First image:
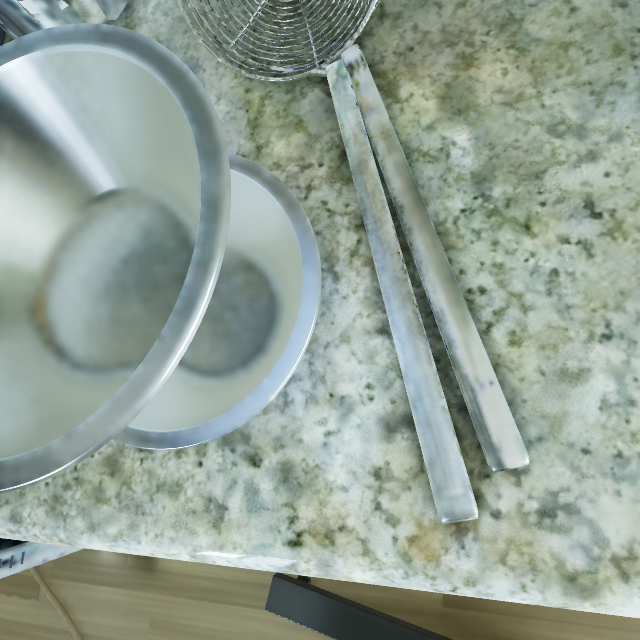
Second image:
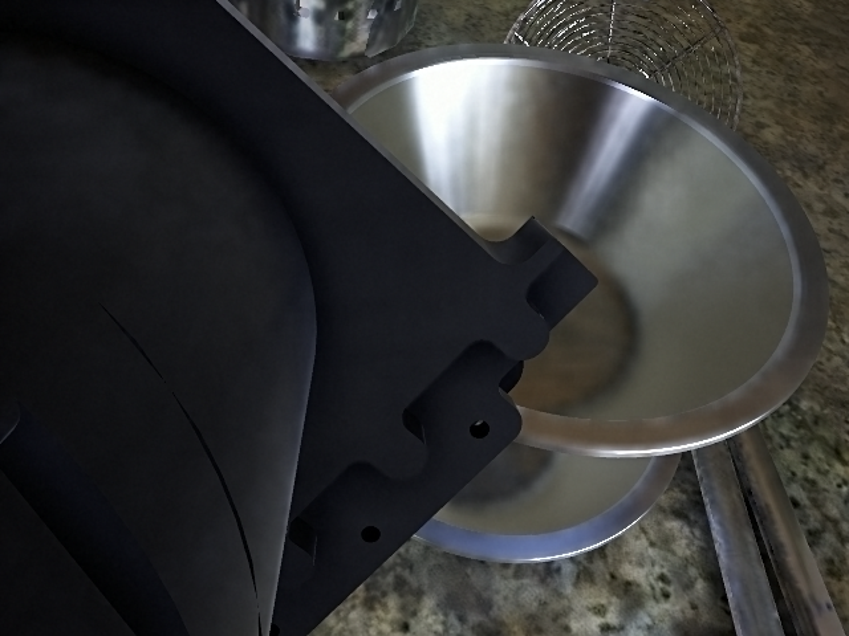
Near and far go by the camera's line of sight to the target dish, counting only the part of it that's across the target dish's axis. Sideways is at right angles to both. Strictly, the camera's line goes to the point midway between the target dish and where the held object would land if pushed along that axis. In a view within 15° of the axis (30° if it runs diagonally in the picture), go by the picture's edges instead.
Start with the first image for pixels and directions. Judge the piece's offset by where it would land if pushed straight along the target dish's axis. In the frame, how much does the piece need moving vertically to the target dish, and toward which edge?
6.1 mm, toward the top edge
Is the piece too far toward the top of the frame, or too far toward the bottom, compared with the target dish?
Too far toward the bottom
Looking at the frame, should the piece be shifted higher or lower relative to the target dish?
Higher
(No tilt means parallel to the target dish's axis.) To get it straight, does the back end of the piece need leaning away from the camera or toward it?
Toward the camera
